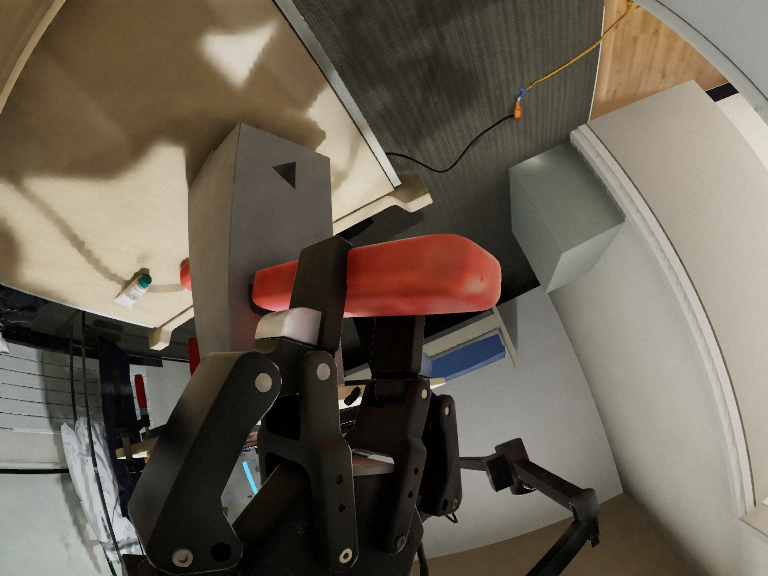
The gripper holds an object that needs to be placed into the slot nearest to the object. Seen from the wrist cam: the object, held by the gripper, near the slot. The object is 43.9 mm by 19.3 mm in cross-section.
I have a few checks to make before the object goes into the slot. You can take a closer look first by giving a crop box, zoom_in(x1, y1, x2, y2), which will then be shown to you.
zoom_in(150, 90, 520, 460)
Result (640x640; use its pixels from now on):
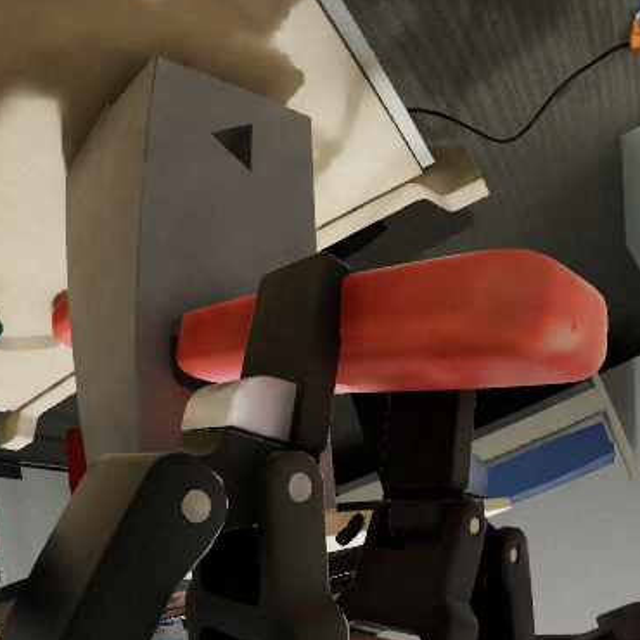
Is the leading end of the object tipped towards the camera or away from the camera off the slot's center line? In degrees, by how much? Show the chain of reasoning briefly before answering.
Leading end at (243, 354)
50 mm back along its center line: (359, 341)
If it were straight, that would be at (366, 317)
The difference has a component of 11.7 px towards the camera
At about 2.94 px/mm, that's 11.7 / 2.94 = 4.0 mm
Its tail end leans asin(4.0 / 50) = 5° that way, so its leading end points away from the camera
Final answer: 5 degrees away
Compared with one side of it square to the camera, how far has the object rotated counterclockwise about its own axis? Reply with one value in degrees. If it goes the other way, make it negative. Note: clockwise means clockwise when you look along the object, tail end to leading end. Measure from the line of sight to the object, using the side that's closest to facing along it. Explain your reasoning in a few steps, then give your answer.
Across its leading end, its midline runs from (239, 387) to (248, 322)
Square to the camera, that would run from (248, 387) to (240, 321)
So it's rolled about 17° clockwise
Final answer: -17
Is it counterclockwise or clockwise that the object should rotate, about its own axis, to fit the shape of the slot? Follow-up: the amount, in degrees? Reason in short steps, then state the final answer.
Across its leading end, its midline runs from (239, 387) to (248, 322)
Matched to the slot, that would run from (243, 388) to (244, 322)
So it's rolled about 8° clockwise
Final answer: 8 degrees counterclockwise
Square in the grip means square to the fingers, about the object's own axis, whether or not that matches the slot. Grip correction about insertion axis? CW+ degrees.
+7°
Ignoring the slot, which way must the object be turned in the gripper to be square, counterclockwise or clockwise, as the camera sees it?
It must be turned clockwise in the gripper.
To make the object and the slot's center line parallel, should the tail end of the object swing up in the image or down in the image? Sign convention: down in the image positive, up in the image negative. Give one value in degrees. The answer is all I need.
-5
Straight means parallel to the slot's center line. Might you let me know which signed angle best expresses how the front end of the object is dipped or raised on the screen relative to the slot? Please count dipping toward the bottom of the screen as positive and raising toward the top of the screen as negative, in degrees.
-5°
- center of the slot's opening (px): (240, 355)
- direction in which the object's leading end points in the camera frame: [-0.73, 0.08, 0.68]
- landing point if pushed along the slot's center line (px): (240, 356)
